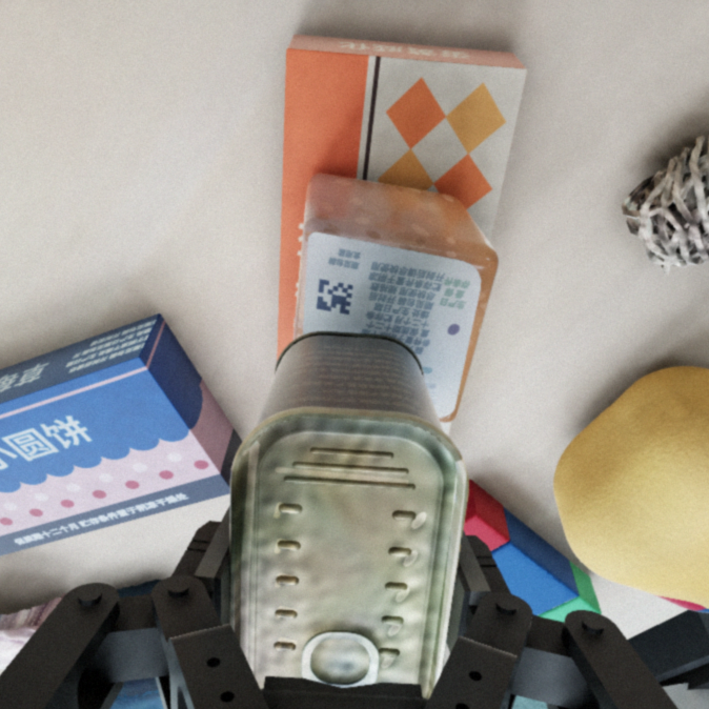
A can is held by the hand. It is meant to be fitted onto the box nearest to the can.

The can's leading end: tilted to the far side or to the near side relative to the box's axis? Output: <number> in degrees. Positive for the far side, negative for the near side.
17

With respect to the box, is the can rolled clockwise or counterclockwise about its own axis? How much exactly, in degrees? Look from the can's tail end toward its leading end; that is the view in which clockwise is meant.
counterclockwise, 1 degree

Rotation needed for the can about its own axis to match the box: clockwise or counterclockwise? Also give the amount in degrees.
clockwise, 1 degree
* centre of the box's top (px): (373, 335)
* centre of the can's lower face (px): (343, 459)
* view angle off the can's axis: 26 degrees
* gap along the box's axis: 0.0850 m
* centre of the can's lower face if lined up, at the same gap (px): (374, 460)
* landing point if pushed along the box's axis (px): (348, 335)
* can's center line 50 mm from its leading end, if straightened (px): (338, 570)
